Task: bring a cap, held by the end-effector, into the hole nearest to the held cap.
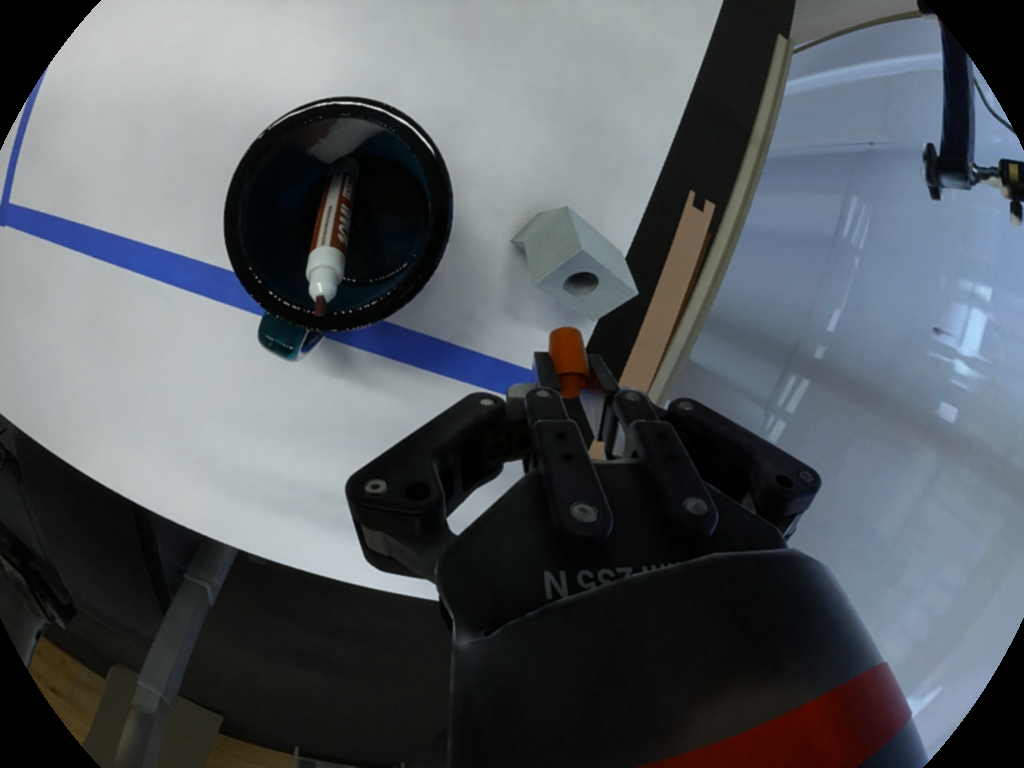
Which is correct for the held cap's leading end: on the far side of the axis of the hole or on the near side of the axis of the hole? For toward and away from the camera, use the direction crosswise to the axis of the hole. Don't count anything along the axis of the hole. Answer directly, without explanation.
Near side
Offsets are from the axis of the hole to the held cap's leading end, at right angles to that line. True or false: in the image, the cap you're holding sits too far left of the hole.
True
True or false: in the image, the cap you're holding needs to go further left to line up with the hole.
False
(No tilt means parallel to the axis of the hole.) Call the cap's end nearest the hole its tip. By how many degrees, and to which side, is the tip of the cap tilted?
6° to the right
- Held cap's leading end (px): (565, 336)
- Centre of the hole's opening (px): (580, 284)
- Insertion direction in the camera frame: [-0.11, -0.88, 0.47]
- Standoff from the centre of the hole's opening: 33.2 mm
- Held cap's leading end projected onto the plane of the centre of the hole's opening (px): (552, 281)
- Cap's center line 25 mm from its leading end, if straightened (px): (575, 385)
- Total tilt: 6 degrees
